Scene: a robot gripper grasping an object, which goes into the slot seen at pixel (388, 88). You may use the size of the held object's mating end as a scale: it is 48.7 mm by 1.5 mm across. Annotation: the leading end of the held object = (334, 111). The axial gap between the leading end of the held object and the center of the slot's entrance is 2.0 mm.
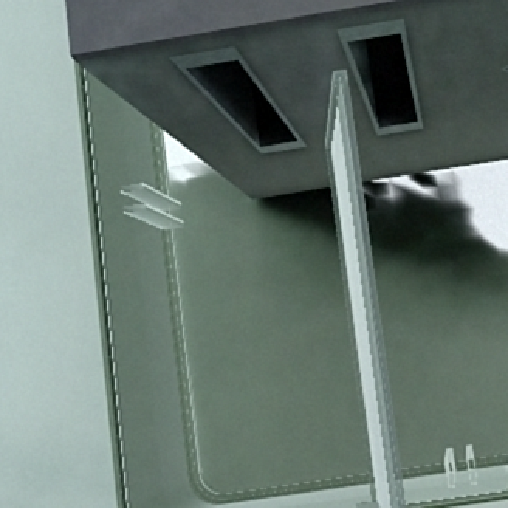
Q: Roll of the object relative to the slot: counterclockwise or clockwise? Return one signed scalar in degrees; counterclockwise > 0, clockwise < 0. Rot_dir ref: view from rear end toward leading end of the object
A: -7
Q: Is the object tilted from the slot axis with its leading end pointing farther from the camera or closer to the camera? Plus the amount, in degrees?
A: closer, 1 degree
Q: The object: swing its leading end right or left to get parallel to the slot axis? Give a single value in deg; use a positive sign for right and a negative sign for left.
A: -1
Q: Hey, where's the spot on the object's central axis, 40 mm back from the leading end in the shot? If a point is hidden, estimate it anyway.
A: (375, 419)
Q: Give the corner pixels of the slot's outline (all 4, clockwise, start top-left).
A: (347, 41), (400, 33), (417, 121), (378, 128)
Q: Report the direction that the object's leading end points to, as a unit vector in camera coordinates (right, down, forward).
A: [-0.12, -0.96, 0.24]
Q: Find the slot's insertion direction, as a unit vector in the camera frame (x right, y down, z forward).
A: [-0.14, -0.96, 0.25]
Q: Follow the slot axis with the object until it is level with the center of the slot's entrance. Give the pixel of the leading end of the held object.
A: (332, 96)
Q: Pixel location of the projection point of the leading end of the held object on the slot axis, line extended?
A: (390, 102)
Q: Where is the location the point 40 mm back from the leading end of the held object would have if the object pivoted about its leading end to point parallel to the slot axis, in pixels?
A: (379, 419)
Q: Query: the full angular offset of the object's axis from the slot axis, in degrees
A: 1 degree
